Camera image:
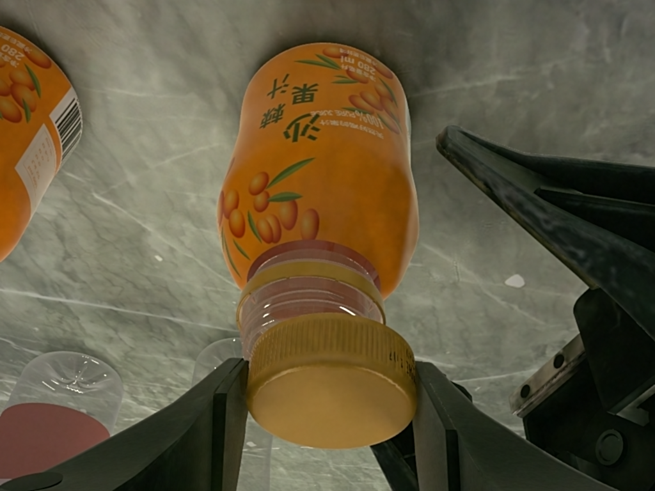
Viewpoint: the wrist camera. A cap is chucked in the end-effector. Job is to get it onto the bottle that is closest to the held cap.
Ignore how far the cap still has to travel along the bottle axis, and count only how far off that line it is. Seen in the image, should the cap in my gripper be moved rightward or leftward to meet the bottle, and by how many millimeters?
Leftward, 6.1 mm

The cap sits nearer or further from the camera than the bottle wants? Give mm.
Nearer, 4.1 mm.

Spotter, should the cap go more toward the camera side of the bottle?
No

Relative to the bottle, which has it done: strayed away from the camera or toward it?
toward
